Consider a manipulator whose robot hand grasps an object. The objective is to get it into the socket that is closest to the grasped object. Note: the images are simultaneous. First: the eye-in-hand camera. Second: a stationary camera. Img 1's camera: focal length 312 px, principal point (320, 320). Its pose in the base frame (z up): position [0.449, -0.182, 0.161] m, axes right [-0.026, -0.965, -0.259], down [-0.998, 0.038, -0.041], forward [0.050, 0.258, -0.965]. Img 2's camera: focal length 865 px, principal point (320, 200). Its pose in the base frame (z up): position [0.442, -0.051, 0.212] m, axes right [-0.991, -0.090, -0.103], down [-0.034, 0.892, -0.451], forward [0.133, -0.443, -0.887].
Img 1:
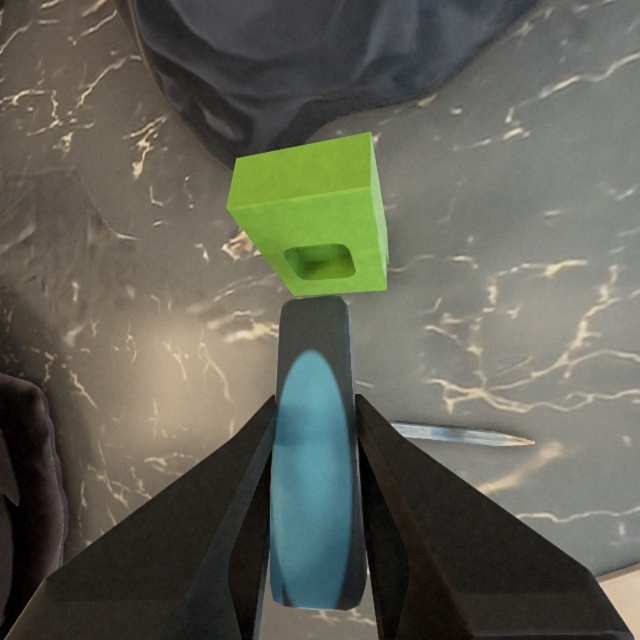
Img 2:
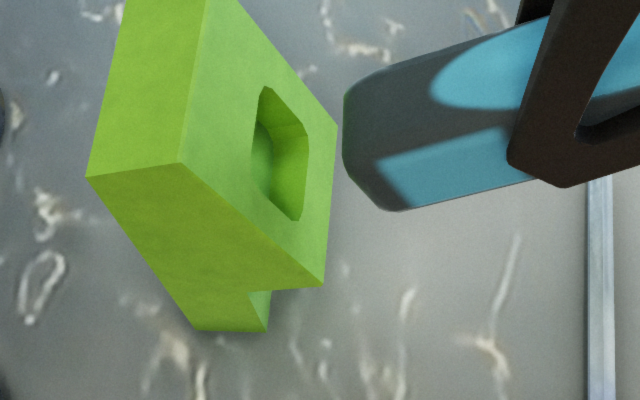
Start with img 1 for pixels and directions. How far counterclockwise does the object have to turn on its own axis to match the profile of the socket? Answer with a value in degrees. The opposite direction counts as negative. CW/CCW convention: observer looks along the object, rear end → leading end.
+4
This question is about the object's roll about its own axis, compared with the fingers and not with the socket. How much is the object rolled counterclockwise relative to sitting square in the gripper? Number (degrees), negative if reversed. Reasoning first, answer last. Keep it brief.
Across its leading end, its midline runs from (289, 310) to (345, 304)
Square in the fingers, that would run from (288, 307) to (346, 307)
So it's rolled about 12° counterclockwise
Final answer: +12
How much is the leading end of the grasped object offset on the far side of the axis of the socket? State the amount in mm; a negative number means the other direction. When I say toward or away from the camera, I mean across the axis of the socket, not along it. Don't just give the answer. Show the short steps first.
Img 1: leading end at (317, 307), socket at (321, 263)
Img 2: leading end at (358, 151), socket at (281, 154)
Let g be the gap along the axis, d the offset away from img 1's camera, and s the offset to the right in img 1
s ≈ -0.3 mm
In img 1 it looks 17.4 mm out along the axis: 0.86 g + 0.52 d = 17.4
In img 2 it looks 2.0 mm across the axis (down is positive): 0.76 d - 0.65 s = 2.0
Solving: g = 18.8 mm, d = 2.4 mm
Final answer: +2.4
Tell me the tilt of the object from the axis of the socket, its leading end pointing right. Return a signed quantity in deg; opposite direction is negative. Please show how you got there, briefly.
Leading end at (317, 307)
50 mm back along its center line: (318, 439)
If it were straight, that would be at (308, 439)
The difference has a component of 9.4 px right
At about 2.95 px/mm, that's 9.4 / 2.95 = 3.2 mm
Its rear end leans asin(3.2 / 50) = 4° that way, so its leading end points left
Final answer: -4
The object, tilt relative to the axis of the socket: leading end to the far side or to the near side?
Far side
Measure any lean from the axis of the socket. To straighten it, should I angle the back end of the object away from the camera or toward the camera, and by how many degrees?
Away from the camera, 6 degrees
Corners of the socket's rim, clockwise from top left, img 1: (279, 249), (347, 241), (357, 276), (300, 281)
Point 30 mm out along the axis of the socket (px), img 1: (316, 331)
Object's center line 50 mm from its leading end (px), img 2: (577, 90)
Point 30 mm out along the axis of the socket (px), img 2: (401, 136)
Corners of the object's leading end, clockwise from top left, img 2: (338, 85), (379, 136), (379, 217), (335, 170)
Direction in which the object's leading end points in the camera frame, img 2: [-0.87, 0.23, 0.43]
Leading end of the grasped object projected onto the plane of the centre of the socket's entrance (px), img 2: (285, 162)
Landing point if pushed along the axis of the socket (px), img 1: (320, 266)
